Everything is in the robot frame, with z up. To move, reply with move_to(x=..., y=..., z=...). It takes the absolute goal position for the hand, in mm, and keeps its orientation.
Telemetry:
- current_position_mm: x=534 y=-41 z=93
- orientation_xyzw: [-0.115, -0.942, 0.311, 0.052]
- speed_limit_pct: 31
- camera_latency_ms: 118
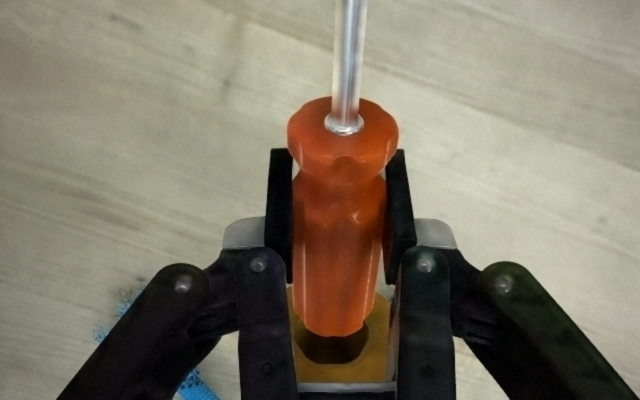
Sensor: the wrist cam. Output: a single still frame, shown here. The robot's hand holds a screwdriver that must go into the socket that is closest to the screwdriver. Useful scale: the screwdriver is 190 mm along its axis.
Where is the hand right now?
x=534 y=-41 z=93

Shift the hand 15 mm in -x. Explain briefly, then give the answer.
Now at x=534 y=-41 z=93
Move by x=-15 y=0 z=0
x: 534 - 15 = 519
y: -41 + 0 = -41
z: 93 + 0 = 93
So: move_to(x=519, y=-41, z=93)
